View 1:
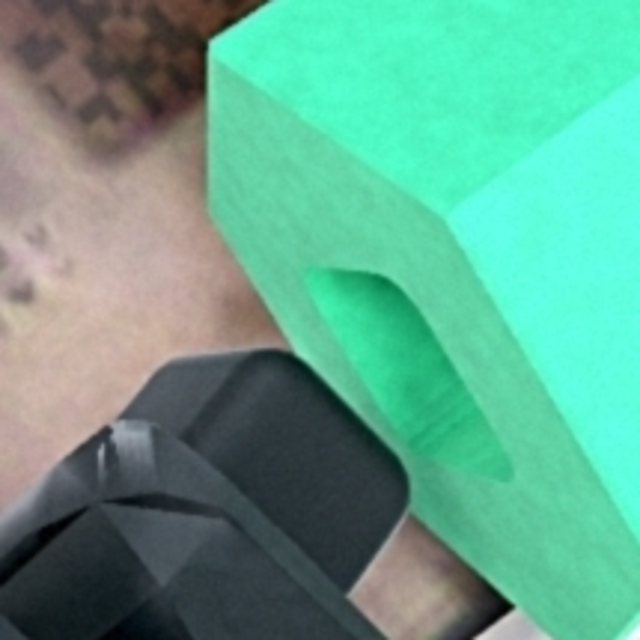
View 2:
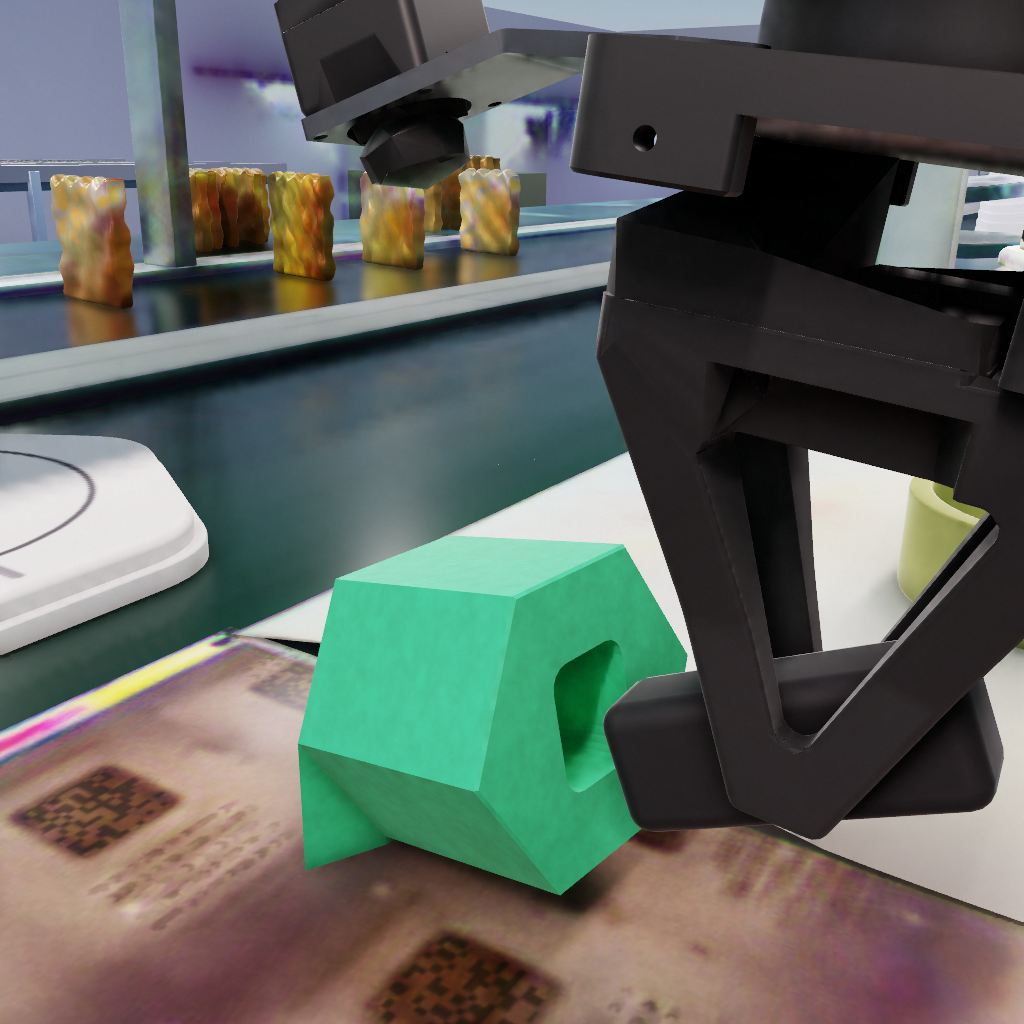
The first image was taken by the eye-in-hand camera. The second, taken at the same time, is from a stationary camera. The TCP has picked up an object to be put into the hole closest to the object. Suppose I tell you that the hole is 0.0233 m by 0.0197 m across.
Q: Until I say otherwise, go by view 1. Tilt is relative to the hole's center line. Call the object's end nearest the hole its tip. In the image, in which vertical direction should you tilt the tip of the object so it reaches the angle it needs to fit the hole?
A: Down

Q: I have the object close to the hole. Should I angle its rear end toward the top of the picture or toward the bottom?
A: Top

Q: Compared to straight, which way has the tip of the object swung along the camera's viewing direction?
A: Away from the camera

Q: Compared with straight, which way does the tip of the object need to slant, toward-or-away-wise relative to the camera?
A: Toward the camera

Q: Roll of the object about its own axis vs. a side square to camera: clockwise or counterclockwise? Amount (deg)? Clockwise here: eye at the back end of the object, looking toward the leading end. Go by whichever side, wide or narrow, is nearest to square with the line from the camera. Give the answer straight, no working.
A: 21 deg clockwise

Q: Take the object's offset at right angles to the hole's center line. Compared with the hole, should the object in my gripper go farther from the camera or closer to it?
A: It should go closer to the camera.

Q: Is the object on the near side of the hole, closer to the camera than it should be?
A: No

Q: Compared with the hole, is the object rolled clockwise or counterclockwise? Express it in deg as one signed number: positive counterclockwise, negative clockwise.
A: 0
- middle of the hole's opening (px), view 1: [403, 371]
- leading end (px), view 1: [301, 408]
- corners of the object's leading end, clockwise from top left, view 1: [178, 344], [292, 330], [435, 477], [309, 475]
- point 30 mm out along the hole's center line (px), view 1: [98, 599]
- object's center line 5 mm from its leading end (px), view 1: [265, 454]
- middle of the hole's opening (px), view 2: [595, 714]
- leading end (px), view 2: [631, 754]
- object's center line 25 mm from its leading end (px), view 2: [770, 739]
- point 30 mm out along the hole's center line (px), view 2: [747, 743]
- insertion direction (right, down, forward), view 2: [-0.74, -0.02, 0.67]
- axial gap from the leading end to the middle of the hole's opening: 7 mm
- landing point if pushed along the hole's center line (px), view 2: [597, 747]
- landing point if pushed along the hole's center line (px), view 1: [370, 356]

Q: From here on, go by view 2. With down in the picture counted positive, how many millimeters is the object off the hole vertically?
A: 5 mm

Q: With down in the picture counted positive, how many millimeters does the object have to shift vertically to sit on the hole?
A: -5 mm
